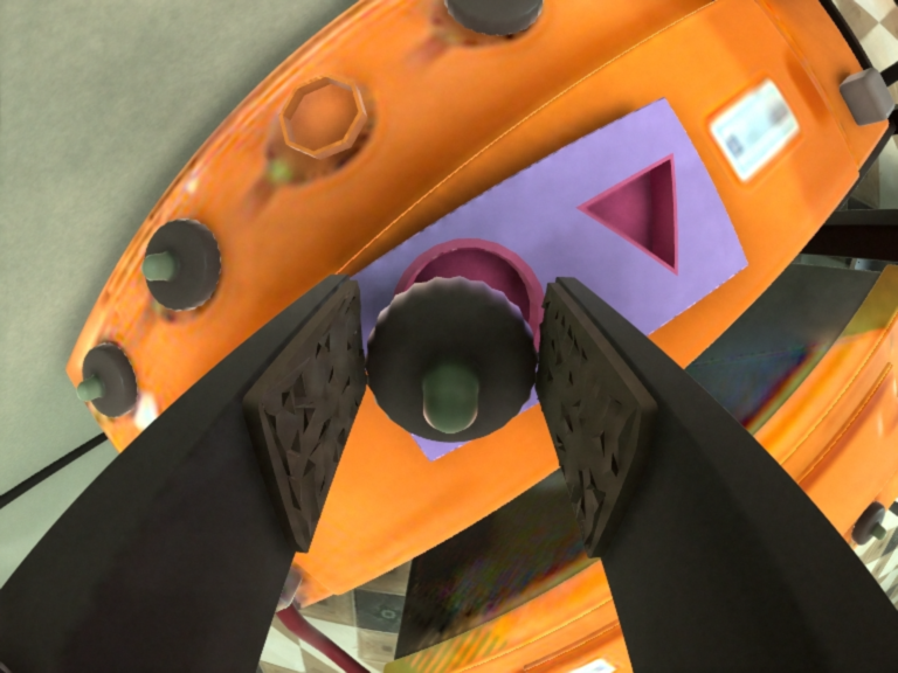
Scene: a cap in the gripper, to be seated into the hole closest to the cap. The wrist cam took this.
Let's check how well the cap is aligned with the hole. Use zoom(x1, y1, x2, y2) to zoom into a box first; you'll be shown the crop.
zoom(260, 80, 610, 430)
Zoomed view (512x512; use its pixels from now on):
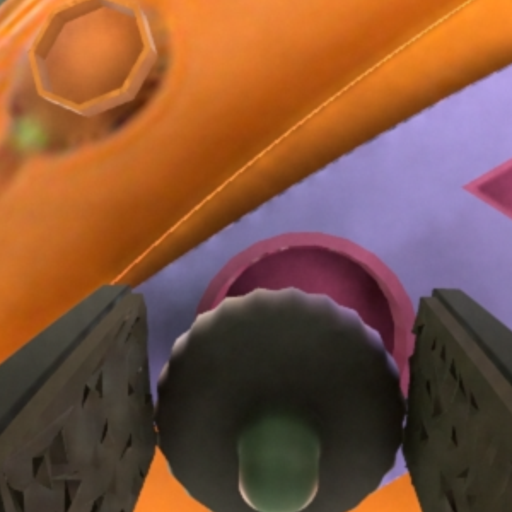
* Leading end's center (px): (280, 402)
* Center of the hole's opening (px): (305, 348)
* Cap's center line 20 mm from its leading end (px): (278, 474)
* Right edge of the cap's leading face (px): (399, 401)
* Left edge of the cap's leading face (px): (161, 401)
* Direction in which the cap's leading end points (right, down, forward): [0.02, -0.39, 0.92]
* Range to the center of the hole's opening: 10.8 cm

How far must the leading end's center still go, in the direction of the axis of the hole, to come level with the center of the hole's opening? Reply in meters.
Hard to tell when looking along the axis: probably 0.016 to 0.028 m. A look from the side would settle it.
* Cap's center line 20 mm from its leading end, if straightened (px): (274, 444)
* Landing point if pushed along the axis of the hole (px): (284, 372)

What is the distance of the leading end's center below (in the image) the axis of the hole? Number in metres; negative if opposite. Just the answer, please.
+0.005

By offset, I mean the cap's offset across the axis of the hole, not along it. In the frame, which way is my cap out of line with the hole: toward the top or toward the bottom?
bottom

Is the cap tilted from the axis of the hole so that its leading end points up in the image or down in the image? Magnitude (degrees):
Up, 11 degrees
